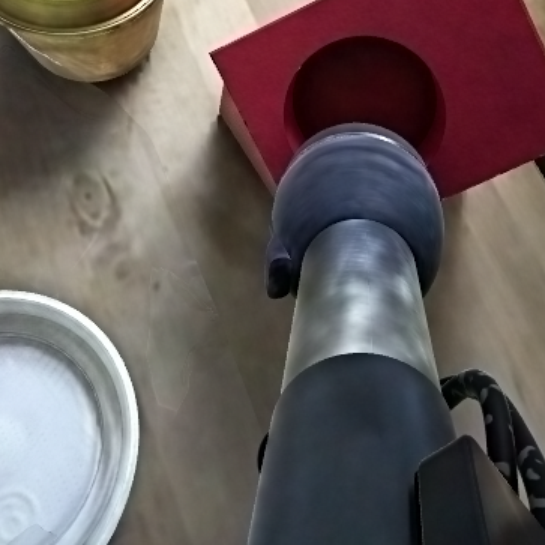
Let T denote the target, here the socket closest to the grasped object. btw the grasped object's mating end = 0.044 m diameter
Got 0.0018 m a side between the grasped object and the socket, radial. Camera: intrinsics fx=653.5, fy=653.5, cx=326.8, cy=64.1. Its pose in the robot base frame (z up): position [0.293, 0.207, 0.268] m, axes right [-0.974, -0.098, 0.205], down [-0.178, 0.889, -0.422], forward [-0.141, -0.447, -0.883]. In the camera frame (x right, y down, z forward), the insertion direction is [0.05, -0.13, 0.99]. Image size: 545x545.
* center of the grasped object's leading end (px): [357, 194]
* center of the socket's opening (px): [364, 116]
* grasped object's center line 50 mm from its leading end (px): [358, 282]
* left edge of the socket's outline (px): [283, 115]
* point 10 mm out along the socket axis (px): [364, 124]
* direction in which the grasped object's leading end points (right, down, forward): [0.04, -0.17, 0.98]
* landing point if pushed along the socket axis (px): [357, 183]
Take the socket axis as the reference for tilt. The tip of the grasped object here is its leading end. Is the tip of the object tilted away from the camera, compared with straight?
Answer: No
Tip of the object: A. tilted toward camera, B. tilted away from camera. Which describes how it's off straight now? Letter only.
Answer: A
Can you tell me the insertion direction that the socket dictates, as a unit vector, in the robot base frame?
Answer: [-0.17, -0.57, -0.81]
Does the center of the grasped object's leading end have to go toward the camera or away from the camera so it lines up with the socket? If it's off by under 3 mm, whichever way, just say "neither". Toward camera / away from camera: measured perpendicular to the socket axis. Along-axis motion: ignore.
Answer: toward
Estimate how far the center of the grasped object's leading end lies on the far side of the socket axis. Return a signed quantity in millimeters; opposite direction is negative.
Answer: 20.5
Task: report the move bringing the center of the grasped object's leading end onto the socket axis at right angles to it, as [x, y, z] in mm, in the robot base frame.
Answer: [2.2, -17.0, 11.4]
